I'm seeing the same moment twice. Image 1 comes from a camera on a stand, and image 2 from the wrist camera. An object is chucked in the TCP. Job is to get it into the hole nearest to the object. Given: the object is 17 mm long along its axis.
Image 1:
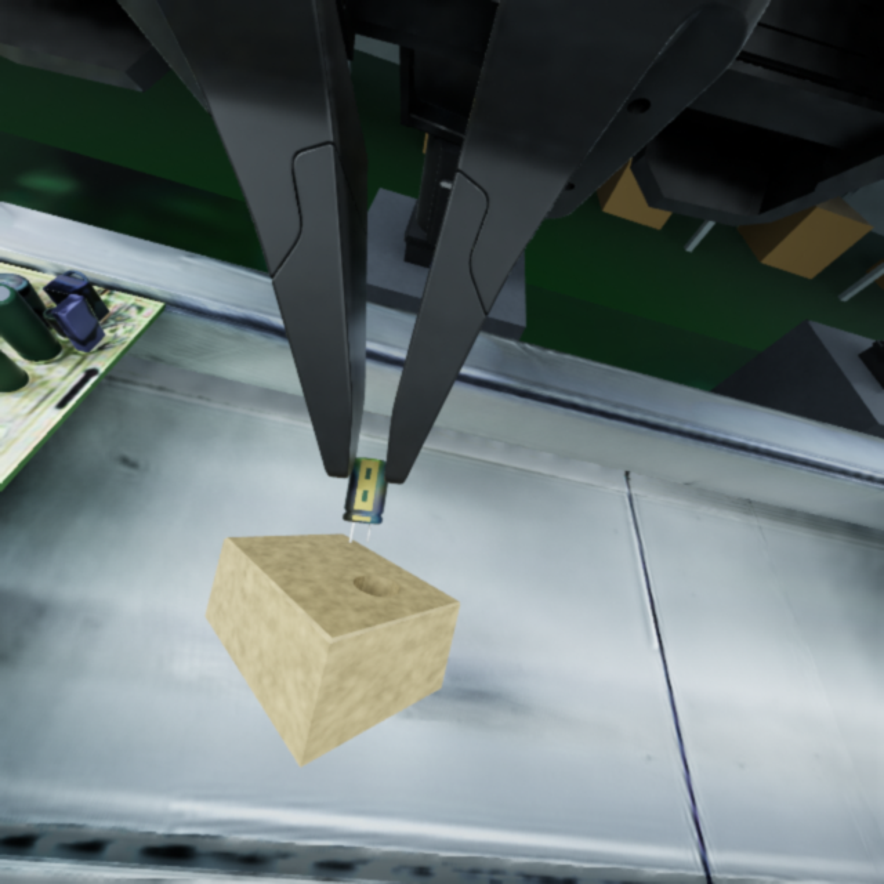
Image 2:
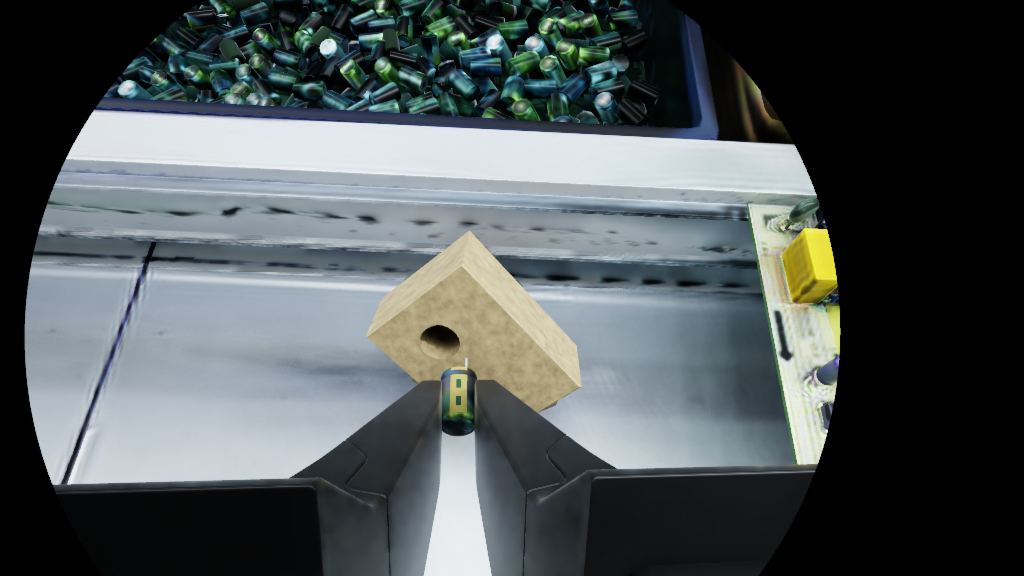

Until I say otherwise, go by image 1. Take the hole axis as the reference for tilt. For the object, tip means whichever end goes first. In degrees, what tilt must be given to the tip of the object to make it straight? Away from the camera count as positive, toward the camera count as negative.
+12°
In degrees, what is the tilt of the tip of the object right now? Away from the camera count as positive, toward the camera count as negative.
-12°
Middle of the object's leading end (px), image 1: (359,543)
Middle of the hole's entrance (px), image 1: (377,585)
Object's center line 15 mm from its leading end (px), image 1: (370,471)
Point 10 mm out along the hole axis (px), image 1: (388,538)
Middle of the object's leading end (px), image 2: (459,363)
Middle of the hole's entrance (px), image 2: (439,342)
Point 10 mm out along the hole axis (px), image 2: (433,367)
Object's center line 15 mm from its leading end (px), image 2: (458,416)
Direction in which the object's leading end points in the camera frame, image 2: [-0.06, -0.66, 0.75]
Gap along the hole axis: 7.9 mm
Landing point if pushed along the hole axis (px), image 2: (462,343)
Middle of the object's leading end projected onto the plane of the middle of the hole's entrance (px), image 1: (350,580)
